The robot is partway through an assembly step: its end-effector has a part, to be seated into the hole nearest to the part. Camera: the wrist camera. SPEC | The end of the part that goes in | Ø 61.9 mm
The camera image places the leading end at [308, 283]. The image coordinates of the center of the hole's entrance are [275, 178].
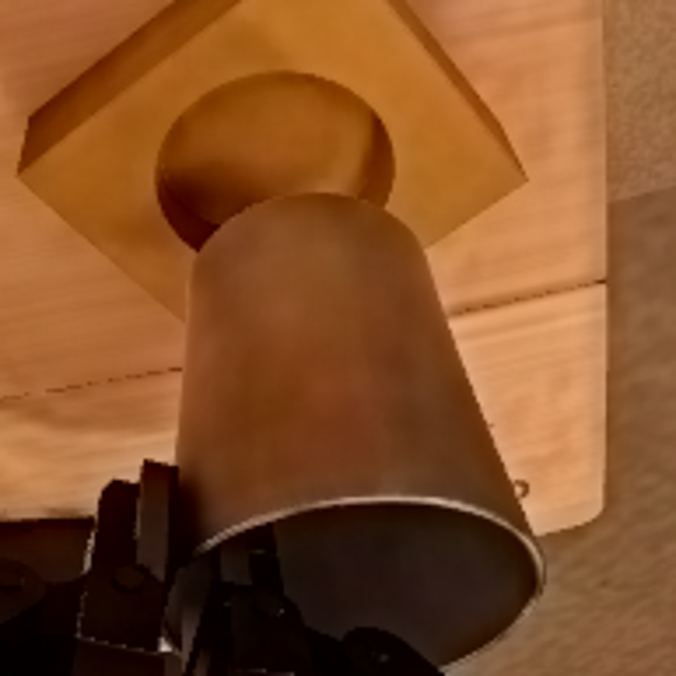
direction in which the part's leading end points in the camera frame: [-0.11, -0.58, 0.81]
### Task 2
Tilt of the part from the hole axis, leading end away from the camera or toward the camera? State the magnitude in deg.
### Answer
toward, 2°
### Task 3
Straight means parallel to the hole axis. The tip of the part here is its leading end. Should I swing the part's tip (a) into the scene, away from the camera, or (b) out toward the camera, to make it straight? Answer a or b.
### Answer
a
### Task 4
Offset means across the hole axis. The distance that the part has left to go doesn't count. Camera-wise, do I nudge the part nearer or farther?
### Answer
nearer
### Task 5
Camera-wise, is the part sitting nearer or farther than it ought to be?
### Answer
farther
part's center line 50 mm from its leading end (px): [327, 436]
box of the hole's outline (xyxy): [154, 71, 394, 272]
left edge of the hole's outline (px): [156, 196]
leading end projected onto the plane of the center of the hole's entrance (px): [294, 199]
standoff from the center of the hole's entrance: 36.9 mm
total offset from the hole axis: 9.2 mm
